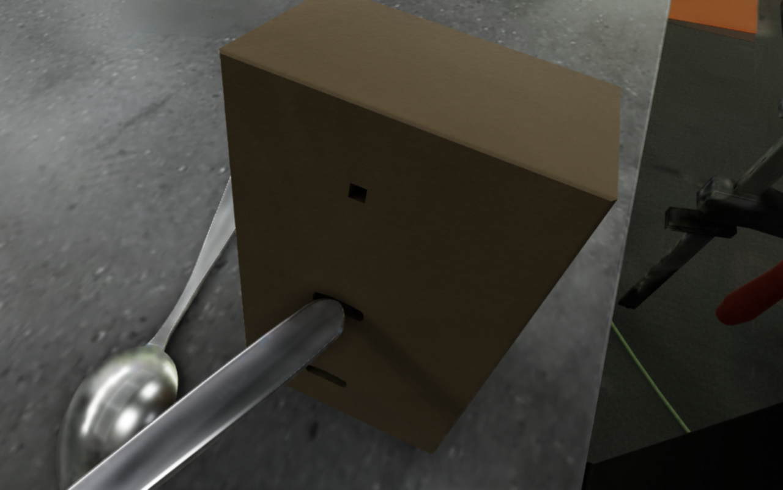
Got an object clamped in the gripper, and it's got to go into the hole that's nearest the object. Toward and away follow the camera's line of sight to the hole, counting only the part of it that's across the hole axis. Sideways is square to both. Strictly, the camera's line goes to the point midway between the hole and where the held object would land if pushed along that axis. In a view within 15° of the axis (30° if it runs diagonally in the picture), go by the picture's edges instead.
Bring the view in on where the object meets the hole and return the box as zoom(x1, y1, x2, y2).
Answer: zoom(170, 230, 400, 460)
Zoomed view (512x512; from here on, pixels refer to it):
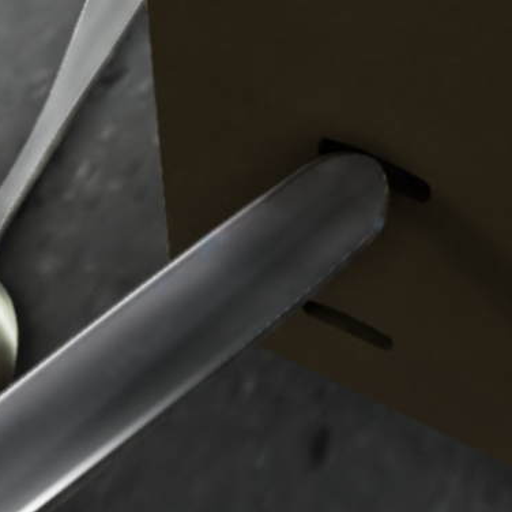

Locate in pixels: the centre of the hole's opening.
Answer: (374, 168)

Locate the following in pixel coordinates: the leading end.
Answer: (378, 166)

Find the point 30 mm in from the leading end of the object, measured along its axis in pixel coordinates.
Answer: (123, 374)

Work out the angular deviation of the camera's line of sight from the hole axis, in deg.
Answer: 57 deg

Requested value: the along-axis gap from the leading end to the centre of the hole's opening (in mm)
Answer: 1.1 mm

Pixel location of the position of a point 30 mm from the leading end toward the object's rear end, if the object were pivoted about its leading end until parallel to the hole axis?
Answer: (219, 433)

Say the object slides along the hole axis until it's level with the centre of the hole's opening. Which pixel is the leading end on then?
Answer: (382, 158)

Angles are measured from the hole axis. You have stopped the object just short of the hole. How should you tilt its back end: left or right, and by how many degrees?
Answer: Right, 19°

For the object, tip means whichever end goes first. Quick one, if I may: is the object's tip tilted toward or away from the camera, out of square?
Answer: Toward

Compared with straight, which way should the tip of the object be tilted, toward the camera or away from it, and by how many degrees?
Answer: Away from the camera, 15°

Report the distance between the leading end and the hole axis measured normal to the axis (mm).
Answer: 2.4 mm
